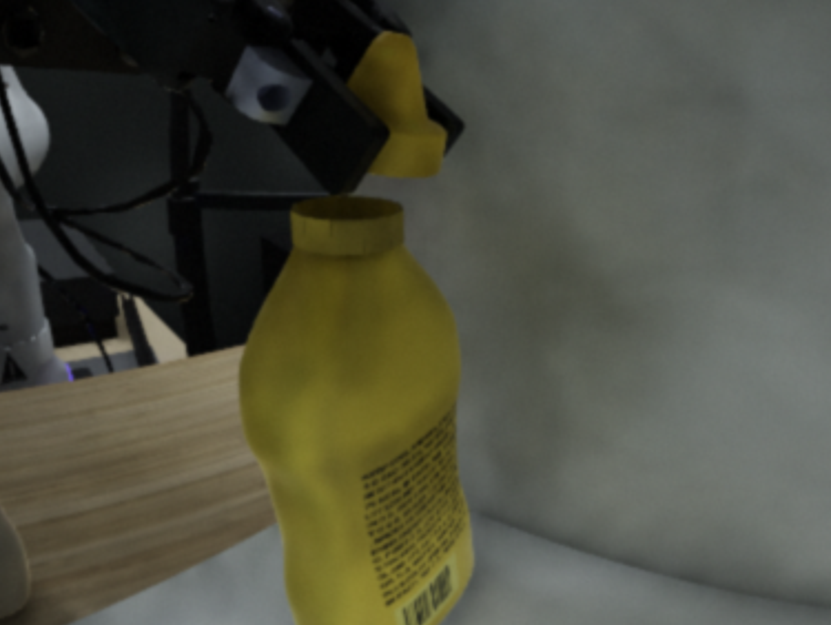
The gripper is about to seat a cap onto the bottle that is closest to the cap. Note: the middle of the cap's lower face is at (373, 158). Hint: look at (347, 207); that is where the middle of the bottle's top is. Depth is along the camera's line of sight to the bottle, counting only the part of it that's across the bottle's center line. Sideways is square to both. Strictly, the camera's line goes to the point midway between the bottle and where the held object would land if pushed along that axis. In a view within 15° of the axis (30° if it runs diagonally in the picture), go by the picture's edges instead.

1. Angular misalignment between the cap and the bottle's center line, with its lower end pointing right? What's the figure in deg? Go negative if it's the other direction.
-10
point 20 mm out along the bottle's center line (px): (345, 136)
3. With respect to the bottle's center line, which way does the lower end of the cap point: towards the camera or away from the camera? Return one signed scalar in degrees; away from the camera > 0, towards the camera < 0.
+5
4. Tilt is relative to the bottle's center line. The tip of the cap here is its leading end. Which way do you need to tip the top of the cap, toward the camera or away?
away
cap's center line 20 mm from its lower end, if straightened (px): (373, 86)
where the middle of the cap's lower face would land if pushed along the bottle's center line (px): (374, 207)
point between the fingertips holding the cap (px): (409, 162)
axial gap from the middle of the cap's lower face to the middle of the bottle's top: 1.40 cm
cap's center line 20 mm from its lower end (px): (386, 87)
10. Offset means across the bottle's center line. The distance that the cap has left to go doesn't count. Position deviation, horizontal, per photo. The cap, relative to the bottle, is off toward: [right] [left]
Right
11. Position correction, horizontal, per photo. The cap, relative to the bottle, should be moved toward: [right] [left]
Left
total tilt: 11°
